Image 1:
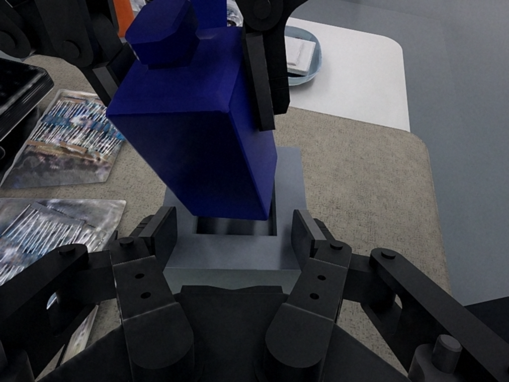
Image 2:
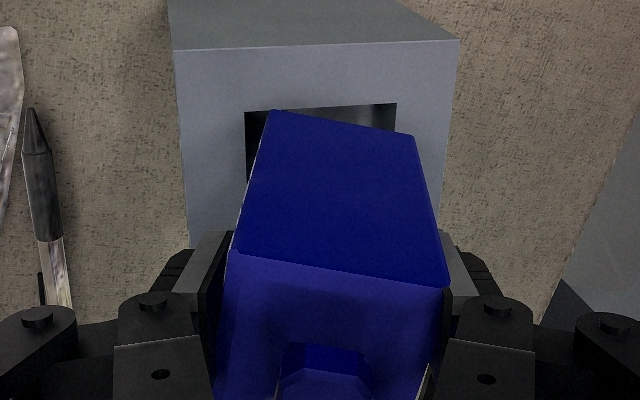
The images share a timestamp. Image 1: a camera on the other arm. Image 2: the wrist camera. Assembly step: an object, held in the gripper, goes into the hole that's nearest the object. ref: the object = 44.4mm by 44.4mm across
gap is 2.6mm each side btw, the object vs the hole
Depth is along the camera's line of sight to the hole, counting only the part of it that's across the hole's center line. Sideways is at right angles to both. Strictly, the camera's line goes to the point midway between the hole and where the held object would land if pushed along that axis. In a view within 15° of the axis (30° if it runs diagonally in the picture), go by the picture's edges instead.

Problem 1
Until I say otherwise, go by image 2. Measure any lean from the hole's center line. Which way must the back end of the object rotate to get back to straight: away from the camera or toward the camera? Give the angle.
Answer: Away from the camera, 7°
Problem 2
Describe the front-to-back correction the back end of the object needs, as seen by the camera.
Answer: Leaning away from the camera
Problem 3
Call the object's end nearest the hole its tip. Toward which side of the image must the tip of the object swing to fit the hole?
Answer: Left
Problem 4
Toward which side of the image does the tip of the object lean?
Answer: Right
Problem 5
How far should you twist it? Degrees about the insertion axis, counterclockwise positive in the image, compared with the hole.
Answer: +9
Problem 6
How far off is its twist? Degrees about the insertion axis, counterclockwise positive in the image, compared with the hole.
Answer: -9
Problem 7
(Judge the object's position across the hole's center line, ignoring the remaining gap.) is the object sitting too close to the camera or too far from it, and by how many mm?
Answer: too close to the camera, 2.3 mm
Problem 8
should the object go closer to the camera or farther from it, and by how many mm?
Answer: farther from the camera, 2.3 mm
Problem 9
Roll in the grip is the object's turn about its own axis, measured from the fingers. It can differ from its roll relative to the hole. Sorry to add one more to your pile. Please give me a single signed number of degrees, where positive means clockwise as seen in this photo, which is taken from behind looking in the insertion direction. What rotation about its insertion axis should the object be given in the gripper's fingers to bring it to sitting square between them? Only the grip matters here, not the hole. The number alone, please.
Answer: -11
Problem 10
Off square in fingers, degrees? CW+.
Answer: +11°
